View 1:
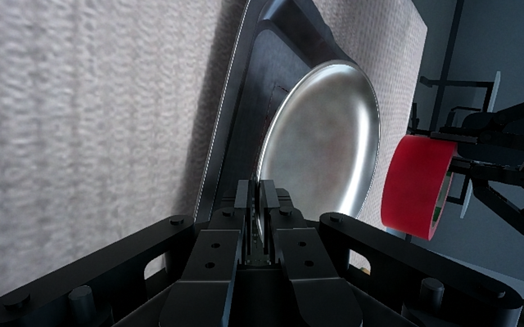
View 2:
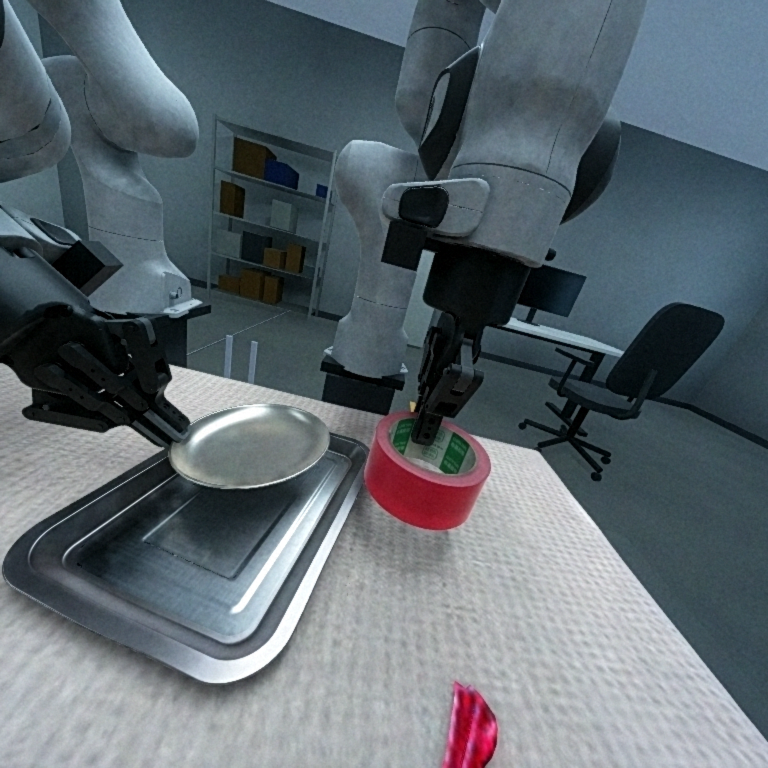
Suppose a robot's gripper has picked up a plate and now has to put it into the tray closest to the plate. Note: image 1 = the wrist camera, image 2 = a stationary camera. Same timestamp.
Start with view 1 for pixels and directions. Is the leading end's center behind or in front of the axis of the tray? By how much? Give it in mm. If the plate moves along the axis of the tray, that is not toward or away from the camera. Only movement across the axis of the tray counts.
in front, 13.3 mm
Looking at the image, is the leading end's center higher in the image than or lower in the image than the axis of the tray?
higher
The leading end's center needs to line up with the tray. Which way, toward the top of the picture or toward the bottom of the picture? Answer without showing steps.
down
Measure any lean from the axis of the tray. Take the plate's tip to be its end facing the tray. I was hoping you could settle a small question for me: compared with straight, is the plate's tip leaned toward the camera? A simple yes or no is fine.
No
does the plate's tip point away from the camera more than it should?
yes
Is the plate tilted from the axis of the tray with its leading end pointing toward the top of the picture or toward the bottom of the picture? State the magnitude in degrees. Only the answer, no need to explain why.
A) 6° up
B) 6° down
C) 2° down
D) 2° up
D
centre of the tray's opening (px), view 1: (291, 194)
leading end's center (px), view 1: (316, 165)
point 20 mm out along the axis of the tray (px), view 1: (314, 201)
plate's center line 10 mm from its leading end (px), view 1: (328, 168)
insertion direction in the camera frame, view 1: [-0.78, -0.21, 0.59]
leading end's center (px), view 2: (257, 447)
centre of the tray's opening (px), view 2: (249, 485)
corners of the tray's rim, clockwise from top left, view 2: (4, 557), (249, 407), (369, 449), (250, 675)
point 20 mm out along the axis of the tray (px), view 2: (251, 467)
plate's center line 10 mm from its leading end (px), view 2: (256, 439)
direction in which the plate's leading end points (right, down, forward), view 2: [-0.12, 0.92, 0.38]
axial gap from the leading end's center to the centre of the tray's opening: 20.5 mm
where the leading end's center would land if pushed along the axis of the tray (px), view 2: (255, 464)
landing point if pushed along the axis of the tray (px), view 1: (291, 159)
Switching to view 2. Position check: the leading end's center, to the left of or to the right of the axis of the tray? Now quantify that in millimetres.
right, 2.8 mm
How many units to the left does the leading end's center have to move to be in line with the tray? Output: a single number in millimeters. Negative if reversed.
+2.8
